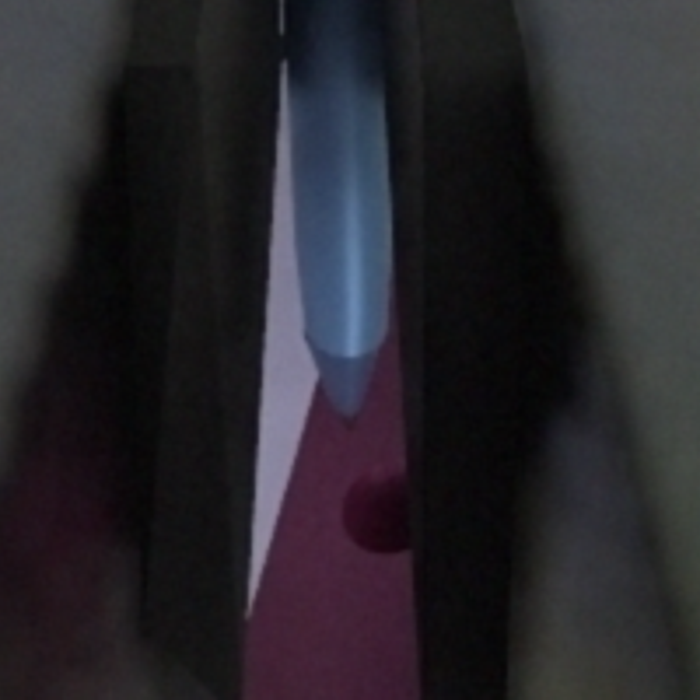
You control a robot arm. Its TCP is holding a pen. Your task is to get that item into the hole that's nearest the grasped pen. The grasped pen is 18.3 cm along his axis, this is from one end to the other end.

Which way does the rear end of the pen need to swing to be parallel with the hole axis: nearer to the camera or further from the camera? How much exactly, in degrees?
Nearer, 1°

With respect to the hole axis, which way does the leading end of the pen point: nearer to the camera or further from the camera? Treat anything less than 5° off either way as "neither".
neither
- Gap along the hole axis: 8.5 mm
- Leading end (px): [349, 428]
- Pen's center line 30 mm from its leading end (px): [330, 72]
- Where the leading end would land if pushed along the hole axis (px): [381, 502]

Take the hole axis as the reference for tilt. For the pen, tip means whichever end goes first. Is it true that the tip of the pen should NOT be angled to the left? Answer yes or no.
yes

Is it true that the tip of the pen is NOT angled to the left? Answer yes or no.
no
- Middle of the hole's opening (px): [397, 503]
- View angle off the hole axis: 41°
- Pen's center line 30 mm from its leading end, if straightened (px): [210, 116]

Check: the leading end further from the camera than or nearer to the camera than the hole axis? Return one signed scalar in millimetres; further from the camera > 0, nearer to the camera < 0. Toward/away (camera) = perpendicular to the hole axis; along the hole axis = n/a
+0.7
